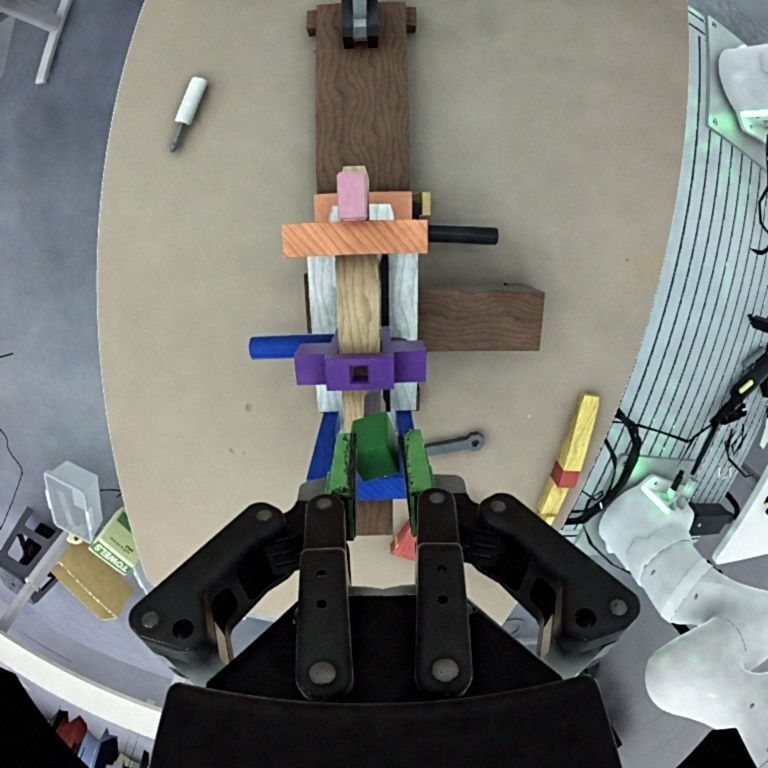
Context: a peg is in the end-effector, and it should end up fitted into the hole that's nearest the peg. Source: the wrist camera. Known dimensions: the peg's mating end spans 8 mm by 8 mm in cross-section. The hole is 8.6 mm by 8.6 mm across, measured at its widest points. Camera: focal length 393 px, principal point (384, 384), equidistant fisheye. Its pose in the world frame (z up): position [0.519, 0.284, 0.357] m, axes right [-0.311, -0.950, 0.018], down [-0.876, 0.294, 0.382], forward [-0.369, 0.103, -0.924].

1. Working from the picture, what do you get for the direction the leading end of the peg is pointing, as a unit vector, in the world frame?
[0.12, -0.04, -0.99]
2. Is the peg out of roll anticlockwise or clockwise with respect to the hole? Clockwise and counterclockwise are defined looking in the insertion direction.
anticlockwise
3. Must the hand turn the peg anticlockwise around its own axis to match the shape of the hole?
no
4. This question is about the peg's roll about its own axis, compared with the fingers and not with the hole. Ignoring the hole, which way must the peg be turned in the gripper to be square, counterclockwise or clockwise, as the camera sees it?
It must be turned clockwise in the gripper.
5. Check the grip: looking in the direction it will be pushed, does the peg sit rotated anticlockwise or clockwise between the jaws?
It sits rotated anticlockwise between the jaws.
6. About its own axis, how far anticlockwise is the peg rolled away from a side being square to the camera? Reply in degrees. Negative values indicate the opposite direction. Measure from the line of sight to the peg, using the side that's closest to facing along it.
21
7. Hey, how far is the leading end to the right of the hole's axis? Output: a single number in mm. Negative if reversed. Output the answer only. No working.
8.4
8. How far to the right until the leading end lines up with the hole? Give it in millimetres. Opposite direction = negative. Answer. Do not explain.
-8.4
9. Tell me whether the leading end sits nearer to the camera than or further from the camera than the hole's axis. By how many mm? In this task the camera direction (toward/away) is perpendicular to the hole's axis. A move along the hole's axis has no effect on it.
further, 3.8 mm
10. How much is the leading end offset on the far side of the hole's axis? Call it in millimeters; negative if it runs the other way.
3.8
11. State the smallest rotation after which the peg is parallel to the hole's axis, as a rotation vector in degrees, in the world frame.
[2, 7, 0]
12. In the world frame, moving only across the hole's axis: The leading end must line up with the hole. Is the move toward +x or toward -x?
+x
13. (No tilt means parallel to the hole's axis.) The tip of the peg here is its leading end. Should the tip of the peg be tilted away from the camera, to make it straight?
Yes
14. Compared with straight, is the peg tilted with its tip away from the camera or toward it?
It's tilted with its tip toward the camera.
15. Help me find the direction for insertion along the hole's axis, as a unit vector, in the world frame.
[0.00, 0.00, -1.00]
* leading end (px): (375, 394)
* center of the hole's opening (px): (359, 374)
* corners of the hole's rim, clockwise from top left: (350, 366), (368, 365), (368, 382), (351, 383)
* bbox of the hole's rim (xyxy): [350, 365, 368, 383]
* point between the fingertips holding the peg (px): (378, 450)
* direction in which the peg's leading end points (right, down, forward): [-0.02, -0.50, 0.87]
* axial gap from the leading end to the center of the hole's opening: 16.1 mm
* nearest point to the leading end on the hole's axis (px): (358, 386)
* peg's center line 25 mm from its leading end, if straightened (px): (374, 418)
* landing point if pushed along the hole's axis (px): (375, 382)
